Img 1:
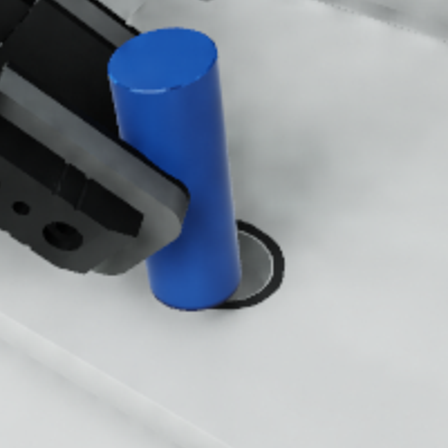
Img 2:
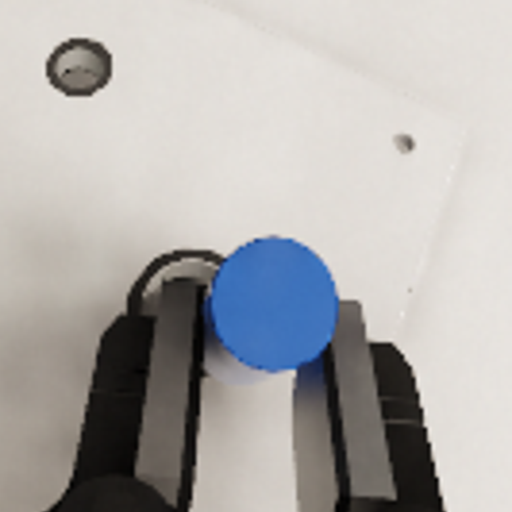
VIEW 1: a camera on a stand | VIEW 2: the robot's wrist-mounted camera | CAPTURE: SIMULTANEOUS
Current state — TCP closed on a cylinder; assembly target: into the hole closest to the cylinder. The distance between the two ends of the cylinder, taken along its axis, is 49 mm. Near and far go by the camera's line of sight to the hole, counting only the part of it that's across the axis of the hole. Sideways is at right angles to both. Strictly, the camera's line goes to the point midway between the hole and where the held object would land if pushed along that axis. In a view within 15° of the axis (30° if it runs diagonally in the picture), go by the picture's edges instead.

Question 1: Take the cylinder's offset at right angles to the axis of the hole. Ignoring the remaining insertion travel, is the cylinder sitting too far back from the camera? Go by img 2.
No.
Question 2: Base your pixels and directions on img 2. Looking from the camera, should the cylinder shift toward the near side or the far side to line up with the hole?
Far side
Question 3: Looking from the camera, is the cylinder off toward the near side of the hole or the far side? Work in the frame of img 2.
Near side
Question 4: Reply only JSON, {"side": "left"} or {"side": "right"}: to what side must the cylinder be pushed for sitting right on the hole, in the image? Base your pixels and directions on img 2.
{"side": "left"}
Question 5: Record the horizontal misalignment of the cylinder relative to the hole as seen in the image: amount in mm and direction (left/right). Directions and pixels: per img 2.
8.6 mm right
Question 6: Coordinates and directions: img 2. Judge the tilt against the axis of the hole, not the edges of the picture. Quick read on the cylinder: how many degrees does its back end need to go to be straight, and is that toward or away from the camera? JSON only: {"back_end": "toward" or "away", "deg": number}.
{"back_end": "away", "deg": 10}
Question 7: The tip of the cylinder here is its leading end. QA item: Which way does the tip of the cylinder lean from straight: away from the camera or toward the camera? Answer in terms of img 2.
The tip leans 10° away from the camera.
